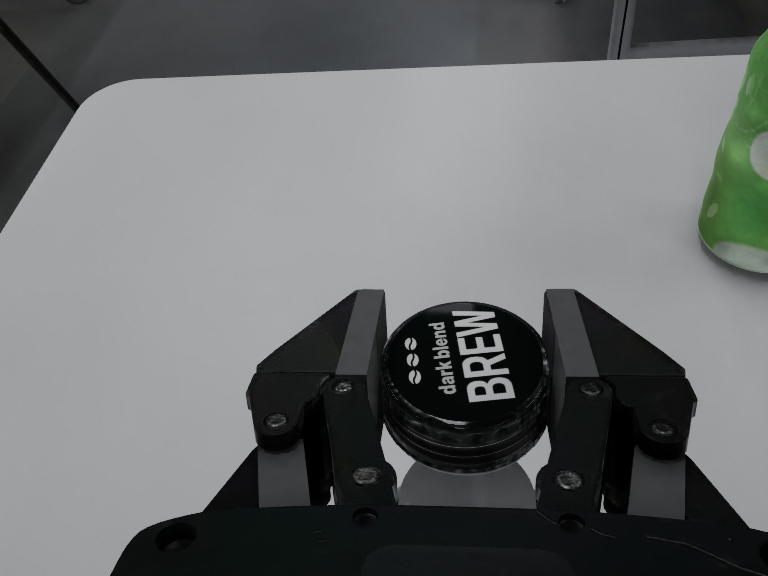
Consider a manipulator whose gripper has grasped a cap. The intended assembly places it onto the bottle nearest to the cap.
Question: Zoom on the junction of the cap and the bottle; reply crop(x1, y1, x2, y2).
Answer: crop(280, 166, 690, 576)
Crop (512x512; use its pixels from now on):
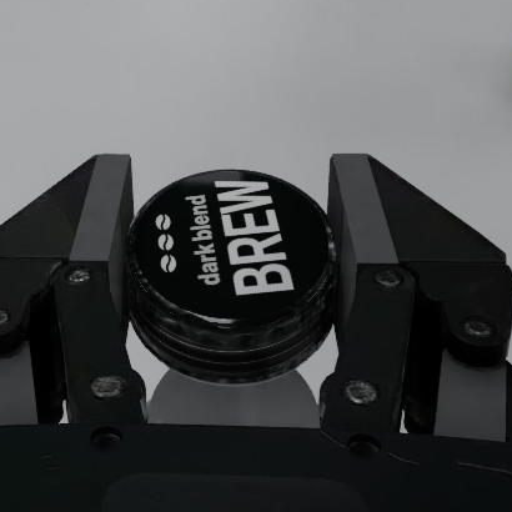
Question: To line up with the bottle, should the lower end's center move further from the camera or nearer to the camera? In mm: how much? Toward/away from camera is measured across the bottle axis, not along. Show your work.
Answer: Lower end at [230, 302], bottle at [232, 418]
Gap along the axis ≈ 22.7 mm
Pushed straight on, it lands at [232, 363]
Its miss has a component of 55.1 px further from the camera
Scale that way ≈ 4.54 px/mm
Offset = 55.1 / 4.54 = 12.1 mm
Answer: 12.1 mm nearer
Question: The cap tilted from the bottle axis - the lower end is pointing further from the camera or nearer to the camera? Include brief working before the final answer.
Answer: If it were straight, the cap would be seen about 33° from end-on
It's seen about 37° from end-on
Its upper end leans 37 - 33 = 4° further from the camera, so its lower end points nearer to the camera
Answer: nearer
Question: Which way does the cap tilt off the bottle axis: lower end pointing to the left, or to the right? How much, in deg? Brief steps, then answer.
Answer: Lower end at [230, 302]
10 mm back along its center line: [230, 268]
If it were straight, that would be at [229, 271]
The difference has a component of 1.0 px to the right
At about 5.59 px/mm, that's 1.0 / 5.59 = 0.2 mm
Its upper end leans asin(0.2 / 10) = 1° that way, so its lower end points to the left
Answer: 1° left
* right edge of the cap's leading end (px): [333, 300]
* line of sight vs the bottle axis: 27°
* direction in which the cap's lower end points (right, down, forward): [0.08, 0.72, 0.69]
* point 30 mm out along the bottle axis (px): [229, 337]
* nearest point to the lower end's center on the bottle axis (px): [230, 359]
